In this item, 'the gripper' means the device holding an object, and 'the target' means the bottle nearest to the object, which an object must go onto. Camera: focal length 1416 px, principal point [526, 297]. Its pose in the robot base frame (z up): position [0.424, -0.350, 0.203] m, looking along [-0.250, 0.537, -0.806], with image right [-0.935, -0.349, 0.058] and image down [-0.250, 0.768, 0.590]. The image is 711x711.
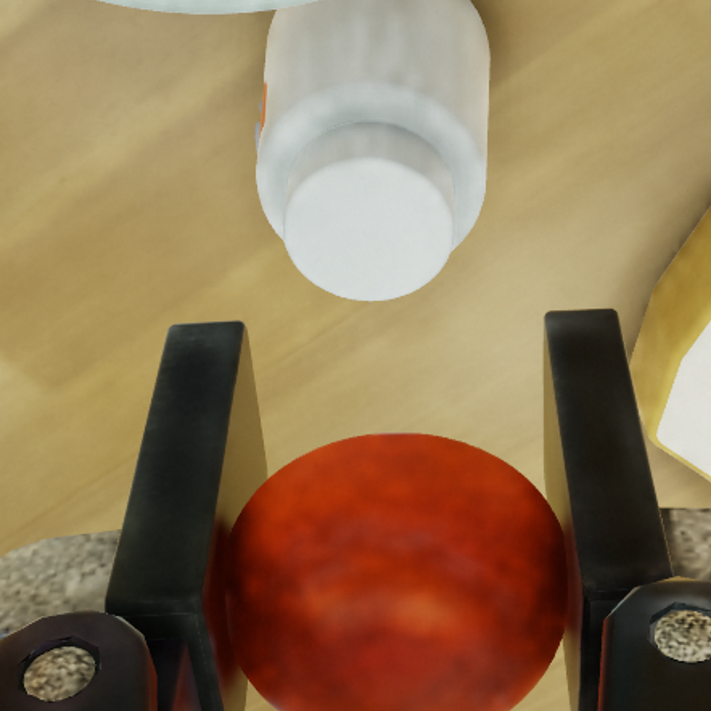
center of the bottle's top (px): [368, 234]
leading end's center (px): [398, 567]
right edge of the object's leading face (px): [567, 571]
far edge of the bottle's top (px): [366, 304]
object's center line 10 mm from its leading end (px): [396, 649]
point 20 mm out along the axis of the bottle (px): [363, 329]
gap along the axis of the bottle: 65 mm
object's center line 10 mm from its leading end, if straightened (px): [396, 658]
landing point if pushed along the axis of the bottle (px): [406, 179]

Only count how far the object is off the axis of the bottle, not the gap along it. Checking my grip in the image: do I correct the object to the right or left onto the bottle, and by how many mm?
Left, 4 mm

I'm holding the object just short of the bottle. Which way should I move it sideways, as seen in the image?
Left.

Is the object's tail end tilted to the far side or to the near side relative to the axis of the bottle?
near side

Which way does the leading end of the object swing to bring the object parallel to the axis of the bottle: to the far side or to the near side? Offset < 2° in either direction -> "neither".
near side

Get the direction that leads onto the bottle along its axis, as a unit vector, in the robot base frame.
[0.00, 0.00, -1.00]

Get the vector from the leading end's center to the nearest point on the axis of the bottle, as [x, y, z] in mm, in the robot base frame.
[2.0, 9.4, 0.0]

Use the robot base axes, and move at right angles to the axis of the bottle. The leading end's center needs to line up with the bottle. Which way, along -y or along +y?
+y

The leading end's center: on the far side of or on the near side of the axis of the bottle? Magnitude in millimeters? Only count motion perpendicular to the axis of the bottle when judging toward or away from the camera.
9 mm to the near side

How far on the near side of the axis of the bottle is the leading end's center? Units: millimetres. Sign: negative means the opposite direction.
+9
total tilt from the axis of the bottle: 6°
